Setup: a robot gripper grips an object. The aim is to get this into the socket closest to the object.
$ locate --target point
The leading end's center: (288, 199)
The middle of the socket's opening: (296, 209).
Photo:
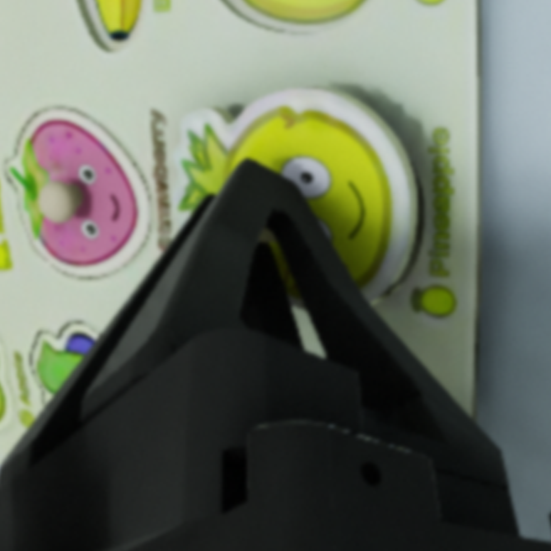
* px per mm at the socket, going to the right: 3.7
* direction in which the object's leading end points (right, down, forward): [0.49, -0.10, 0.87]
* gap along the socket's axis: 13 mm
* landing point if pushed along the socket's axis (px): (309, 185)
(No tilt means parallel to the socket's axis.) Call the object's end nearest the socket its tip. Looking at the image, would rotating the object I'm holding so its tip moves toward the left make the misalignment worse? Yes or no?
No
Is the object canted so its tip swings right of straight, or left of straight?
Right
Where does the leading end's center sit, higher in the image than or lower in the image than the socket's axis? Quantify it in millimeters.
higher, 7 mm
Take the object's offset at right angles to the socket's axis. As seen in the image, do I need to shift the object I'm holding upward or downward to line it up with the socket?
downward
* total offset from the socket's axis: 7 mm
